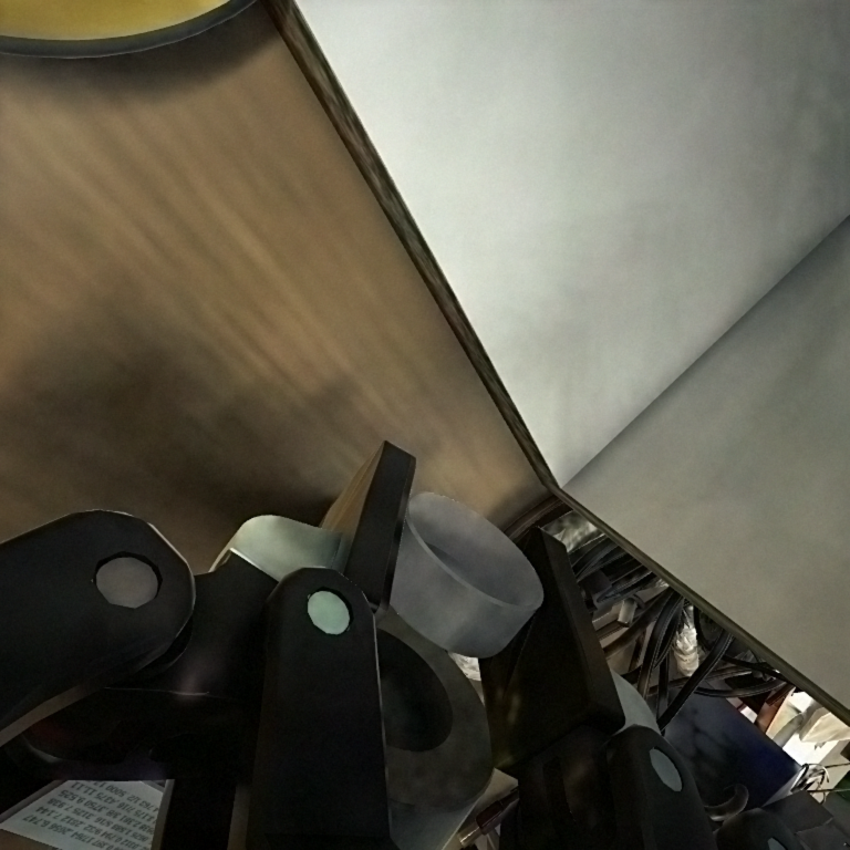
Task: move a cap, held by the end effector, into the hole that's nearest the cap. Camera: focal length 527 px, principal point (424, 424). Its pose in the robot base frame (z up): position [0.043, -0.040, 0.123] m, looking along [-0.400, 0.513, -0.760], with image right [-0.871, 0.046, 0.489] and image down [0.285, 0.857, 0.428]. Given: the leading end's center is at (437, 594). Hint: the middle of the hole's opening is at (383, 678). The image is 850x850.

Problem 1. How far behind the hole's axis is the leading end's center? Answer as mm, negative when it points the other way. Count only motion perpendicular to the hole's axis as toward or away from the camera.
0.3
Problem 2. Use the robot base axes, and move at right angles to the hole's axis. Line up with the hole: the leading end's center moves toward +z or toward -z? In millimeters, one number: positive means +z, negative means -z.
0.2
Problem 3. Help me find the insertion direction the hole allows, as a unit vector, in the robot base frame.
[0.63, 0.78, 0.00]
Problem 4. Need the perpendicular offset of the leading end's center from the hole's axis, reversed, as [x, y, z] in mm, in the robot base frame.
[0.2, -0.1, 0.2]
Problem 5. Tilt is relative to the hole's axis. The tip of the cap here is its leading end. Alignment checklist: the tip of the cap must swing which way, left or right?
right
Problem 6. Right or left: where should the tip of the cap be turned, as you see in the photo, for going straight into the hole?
right
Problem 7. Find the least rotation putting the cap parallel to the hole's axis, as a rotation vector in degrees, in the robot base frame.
[5, -4, -2]
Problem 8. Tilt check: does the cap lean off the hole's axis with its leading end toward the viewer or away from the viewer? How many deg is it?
Away, 6.3°
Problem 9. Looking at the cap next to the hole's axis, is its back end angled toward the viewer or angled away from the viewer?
Toward
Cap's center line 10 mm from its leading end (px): (470, 551)
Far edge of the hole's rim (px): (406, 643)
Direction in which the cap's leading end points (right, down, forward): [-0.54, 0.80, 0.27]
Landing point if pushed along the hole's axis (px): (384, 677)
